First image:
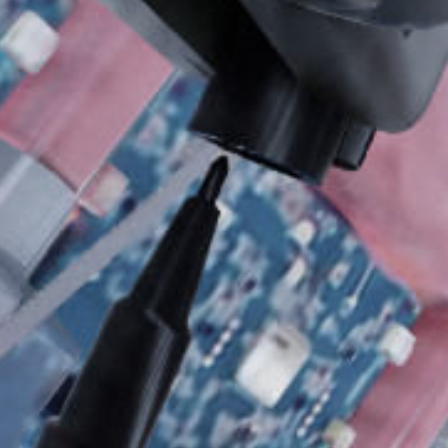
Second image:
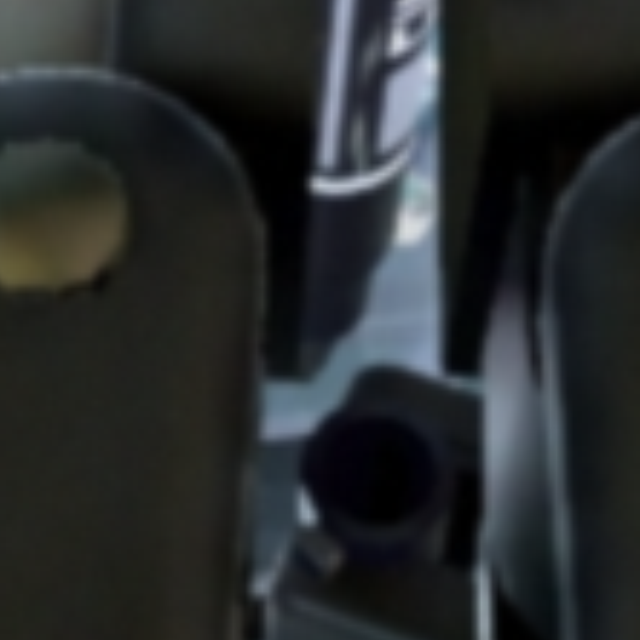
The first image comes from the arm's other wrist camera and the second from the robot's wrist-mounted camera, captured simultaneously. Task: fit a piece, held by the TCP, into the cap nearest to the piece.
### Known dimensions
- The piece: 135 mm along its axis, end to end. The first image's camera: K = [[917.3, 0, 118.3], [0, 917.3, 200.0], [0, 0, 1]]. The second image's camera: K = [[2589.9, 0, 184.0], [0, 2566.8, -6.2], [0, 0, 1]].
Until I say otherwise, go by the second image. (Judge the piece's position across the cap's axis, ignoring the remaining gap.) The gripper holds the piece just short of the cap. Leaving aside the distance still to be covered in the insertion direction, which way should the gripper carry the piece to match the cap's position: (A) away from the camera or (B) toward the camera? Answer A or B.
B
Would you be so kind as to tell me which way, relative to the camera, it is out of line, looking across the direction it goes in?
Away from the camera
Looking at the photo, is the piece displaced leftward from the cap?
Yes
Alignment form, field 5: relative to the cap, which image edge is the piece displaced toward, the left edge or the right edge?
Left edge
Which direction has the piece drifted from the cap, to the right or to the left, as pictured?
It has drifted to the left.
